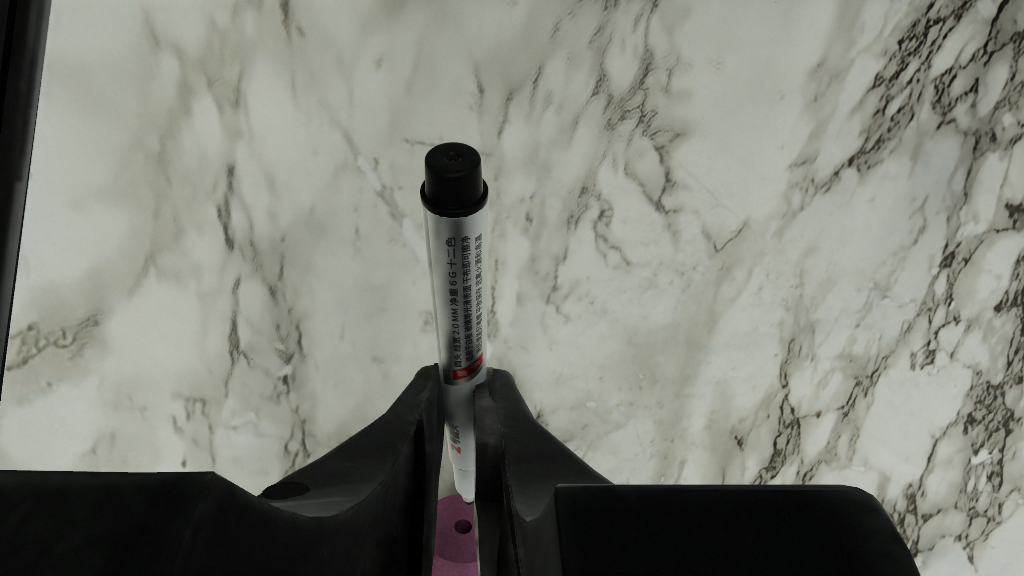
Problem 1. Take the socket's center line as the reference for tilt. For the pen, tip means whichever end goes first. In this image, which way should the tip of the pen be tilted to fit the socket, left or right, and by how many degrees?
Left, 4 degrees
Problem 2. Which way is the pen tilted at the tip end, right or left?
Right
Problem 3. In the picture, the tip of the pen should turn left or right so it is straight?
left
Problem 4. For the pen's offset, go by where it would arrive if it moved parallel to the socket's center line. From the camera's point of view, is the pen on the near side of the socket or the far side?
The near side.
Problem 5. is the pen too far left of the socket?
no
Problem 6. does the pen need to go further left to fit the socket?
yes
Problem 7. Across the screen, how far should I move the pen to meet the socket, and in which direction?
1.3 mm to the left
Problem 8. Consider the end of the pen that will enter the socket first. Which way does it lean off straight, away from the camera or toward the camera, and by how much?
Away from the camera, 20°
